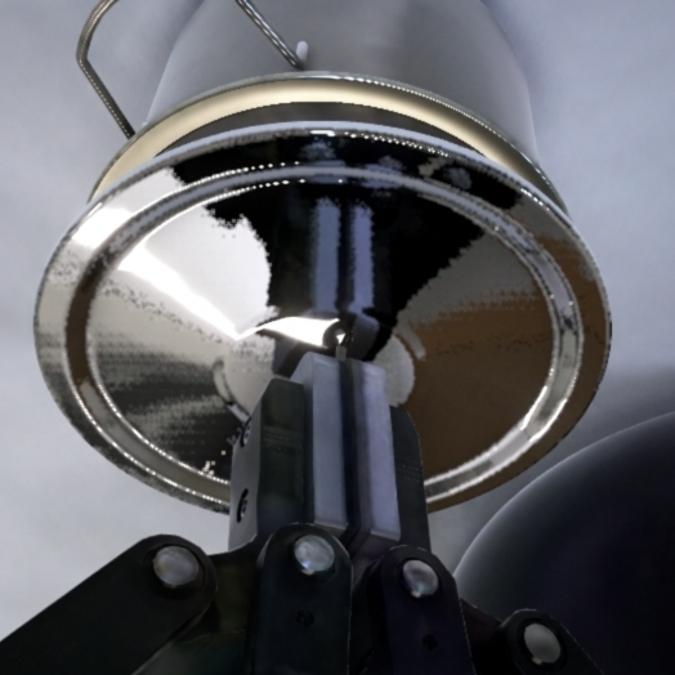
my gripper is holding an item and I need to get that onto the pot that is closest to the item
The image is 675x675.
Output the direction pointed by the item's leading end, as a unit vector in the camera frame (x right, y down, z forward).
[0.01, -0.77, 0.64]
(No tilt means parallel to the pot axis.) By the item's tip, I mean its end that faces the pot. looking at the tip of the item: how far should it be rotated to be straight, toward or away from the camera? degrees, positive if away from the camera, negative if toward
+3.0°
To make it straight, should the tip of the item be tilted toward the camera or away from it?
The tip should be tilted 3.0° away from the camera.
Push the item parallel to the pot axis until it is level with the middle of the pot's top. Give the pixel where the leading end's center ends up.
(328, 293)
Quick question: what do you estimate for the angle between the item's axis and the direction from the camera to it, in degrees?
47.6 degrees
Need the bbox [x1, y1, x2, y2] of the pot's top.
[74, 74, 582, 470]
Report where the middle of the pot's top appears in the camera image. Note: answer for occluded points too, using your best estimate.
(325, 310)
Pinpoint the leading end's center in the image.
(321, 364)
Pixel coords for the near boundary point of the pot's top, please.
(348, 74)
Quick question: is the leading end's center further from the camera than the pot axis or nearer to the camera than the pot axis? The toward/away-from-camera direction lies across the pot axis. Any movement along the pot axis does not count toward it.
nearer
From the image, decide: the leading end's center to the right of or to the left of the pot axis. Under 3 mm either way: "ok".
ok
